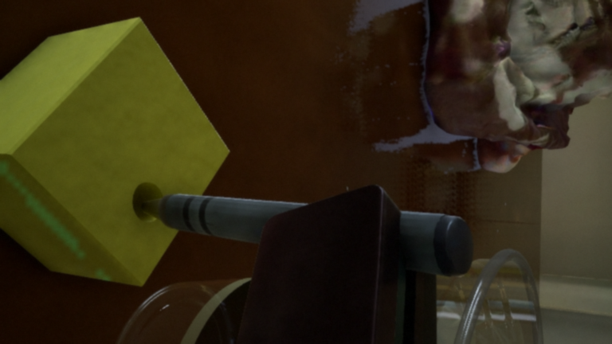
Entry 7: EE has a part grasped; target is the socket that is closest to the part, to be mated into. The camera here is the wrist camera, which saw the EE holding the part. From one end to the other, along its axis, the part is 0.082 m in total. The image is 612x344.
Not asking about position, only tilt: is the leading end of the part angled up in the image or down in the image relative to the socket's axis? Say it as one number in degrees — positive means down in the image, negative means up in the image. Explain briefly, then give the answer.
Leading end at (145, 207)
50 mm back along its center line: (295, 223)
If it were straight, that would be at (330, 217)
The difference has a component of 6.7 px down in the image
At about 5.66 px/mm, that's 6.7 / 5.66 = 1.2 mm
Its back end leans asin(1.2 / 50) = 1° that way, so its leading end points up in the image
Answer: -1

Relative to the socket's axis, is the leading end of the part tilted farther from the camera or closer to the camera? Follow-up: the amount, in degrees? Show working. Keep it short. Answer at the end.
Leading end at (145, 207)
50 mm back along its center line: (295, 223)
If it were straight, that would be at (330, 217)
The difference has a component of 29.7 px closer to the camera
At about 2.99 px/mm, that's 29.7 / 2.99 = 9.9 mm
Its back end leans asin(9.9 / 50) = 11° that way, so its leading end points farther from the camera
Answer: Farther, 11°

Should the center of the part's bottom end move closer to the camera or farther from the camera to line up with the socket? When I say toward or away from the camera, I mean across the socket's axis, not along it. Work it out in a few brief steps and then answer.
Leading end at (145, 207), socket at (148, 201)
Gap along the axis ≈ 1.5 mm
Pushed straight in, it lands at (141, 206)
Its miss has a component of 6.9 px closer to the camera
Scale that way ≈ 3.32 px/mm
Offset = 6.9 / 3.32 = 2.1 mm
Answer: Farther

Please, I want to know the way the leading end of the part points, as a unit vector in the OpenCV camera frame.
[-0.71, -0.01, 0.70]
